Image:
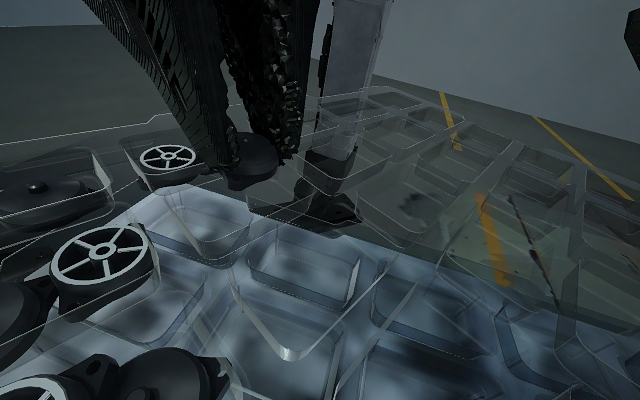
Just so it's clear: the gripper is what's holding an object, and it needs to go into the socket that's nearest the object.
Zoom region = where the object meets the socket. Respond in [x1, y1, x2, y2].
[100, 50, 360, 310]
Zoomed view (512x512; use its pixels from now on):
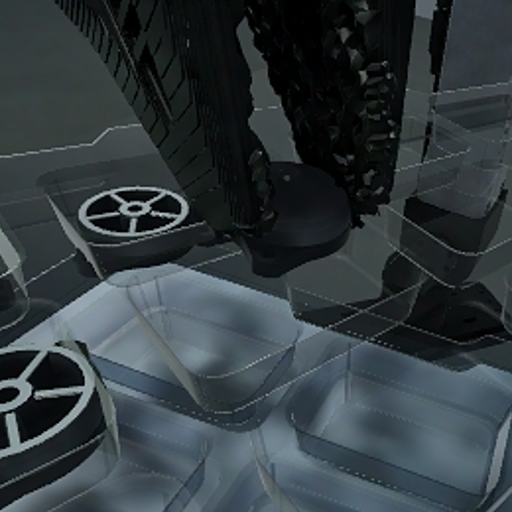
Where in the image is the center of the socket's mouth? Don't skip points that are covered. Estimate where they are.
(289, 272)
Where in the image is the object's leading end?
(289, 222)
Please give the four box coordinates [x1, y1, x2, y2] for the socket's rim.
[110, 203, 439, 386]
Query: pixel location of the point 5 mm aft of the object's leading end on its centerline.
(290, 195)
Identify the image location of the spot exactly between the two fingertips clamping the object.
(305, 221)
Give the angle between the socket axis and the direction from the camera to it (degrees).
53
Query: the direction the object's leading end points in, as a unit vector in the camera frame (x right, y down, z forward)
[-0.22, 0.72, 0.66]
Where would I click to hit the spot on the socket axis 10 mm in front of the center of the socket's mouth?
(289, 218)
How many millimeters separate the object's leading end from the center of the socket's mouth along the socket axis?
6.6 mm
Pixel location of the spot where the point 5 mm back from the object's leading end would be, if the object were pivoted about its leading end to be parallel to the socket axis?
(289, 194)
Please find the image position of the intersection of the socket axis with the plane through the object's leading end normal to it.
(289, 237)
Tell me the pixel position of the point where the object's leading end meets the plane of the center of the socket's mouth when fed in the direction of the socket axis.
(289, 257)
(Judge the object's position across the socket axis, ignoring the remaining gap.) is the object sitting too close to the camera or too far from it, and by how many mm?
too far from the camera, 4.2 mm
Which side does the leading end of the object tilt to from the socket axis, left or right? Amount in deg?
2° left
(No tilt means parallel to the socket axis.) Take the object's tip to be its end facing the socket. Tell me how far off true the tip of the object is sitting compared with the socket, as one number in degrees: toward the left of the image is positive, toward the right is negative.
2°
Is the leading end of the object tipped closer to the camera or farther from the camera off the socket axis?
Farther
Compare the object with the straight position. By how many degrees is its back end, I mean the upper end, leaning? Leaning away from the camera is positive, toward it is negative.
-4°
